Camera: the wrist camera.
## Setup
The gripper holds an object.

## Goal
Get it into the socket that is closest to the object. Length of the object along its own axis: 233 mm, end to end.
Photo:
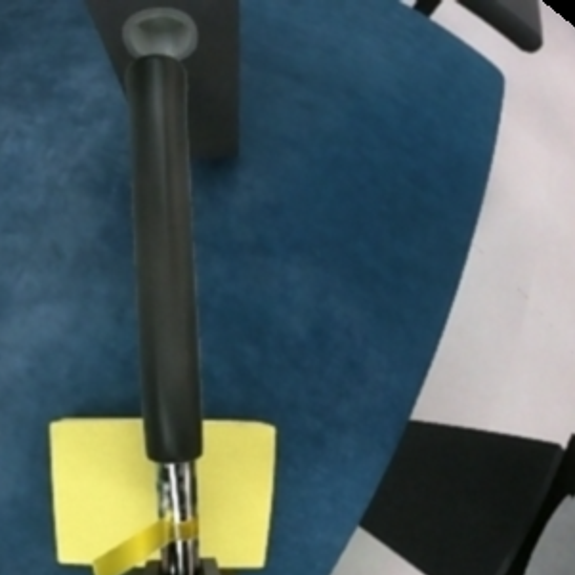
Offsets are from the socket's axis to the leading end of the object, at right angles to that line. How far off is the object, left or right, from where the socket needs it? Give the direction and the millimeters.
1.9 mm left
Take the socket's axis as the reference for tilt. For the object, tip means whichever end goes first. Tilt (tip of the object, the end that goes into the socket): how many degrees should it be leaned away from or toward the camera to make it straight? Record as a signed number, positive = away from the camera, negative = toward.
6°
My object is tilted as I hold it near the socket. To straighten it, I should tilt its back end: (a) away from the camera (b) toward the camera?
b
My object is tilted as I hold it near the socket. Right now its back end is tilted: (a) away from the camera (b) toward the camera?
a
